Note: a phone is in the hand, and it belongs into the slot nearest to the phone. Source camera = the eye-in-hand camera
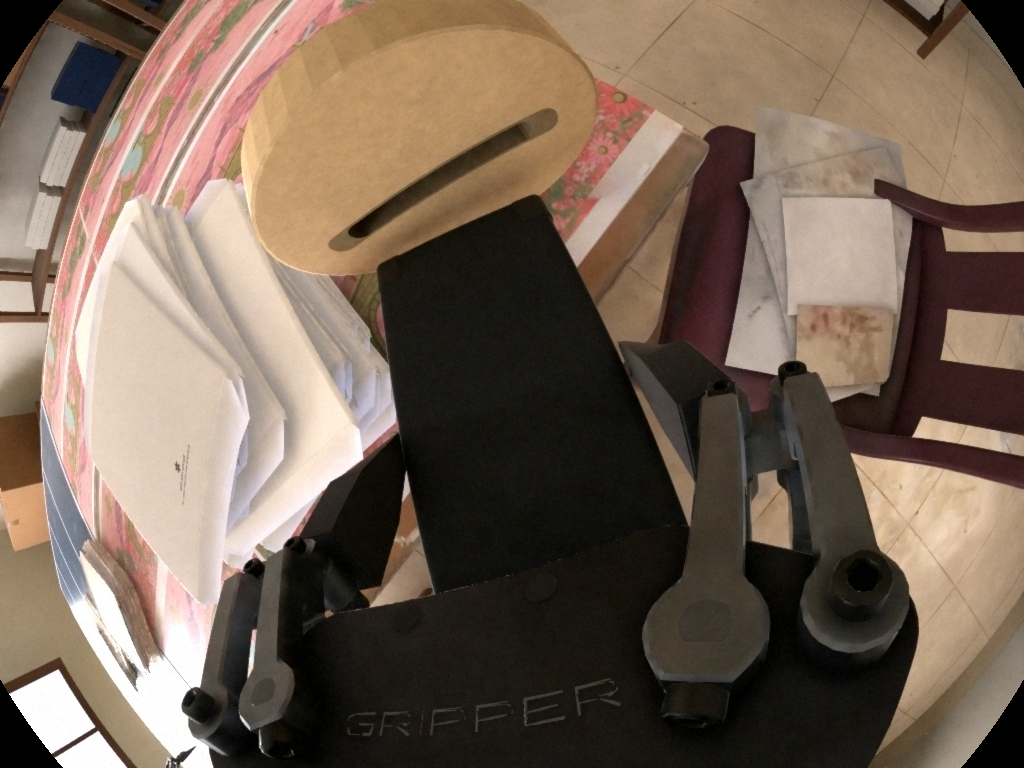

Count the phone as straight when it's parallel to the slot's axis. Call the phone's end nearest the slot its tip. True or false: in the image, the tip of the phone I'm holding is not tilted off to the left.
True
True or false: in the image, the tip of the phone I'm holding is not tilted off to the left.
True
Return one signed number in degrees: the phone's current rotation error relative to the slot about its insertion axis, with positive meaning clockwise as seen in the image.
6
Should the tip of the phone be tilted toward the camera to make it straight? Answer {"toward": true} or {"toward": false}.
{"toward": true}
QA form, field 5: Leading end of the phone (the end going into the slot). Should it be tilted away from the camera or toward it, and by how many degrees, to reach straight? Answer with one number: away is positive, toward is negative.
-24°
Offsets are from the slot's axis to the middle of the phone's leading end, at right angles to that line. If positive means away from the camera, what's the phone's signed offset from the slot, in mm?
+31 mm
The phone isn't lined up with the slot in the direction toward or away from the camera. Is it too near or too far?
Too far
